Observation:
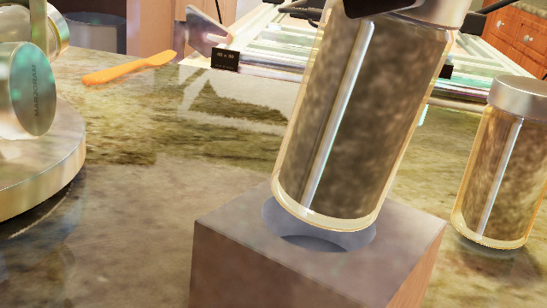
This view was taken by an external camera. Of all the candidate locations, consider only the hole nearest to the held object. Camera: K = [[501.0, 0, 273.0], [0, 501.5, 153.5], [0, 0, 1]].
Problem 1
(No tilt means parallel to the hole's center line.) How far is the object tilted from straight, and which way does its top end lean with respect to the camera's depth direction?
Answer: 2 degrees, top end toward the camera
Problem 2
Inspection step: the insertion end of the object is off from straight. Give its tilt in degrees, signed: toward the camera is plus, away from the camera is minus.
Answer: -2°
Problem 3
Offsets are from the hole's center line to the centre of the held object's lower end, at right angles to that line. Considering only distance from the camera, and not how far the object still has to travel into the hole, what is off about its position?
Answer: It is too far from the camera
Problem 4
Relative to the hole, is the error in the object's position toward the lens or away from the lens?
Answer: Away from the lens
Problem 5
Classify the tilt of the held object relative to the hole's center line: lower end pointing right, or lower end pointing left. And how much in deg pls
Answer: Left, 9 degrees
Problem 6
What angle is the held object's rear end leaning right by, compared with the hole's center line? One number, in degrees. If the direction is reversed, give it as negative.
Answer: +9
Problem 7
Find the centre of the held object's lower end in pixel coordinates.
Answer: x=321, y=200
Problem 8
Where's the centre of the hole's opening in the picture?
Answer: x=318, y=218
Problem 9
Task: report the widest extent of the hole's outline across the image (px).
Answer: 117 px
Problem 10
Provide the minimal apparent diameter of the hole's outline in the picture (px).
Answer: 58 px
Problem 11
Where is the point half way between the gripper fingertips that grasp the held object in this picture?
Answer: x=415, y=18
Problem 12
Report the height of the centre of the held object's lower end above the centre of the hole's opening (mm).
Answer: 7 mm
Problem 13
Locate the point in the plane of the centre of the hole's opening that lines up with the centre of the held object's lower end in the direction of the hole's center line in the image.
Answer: x=318, y=215
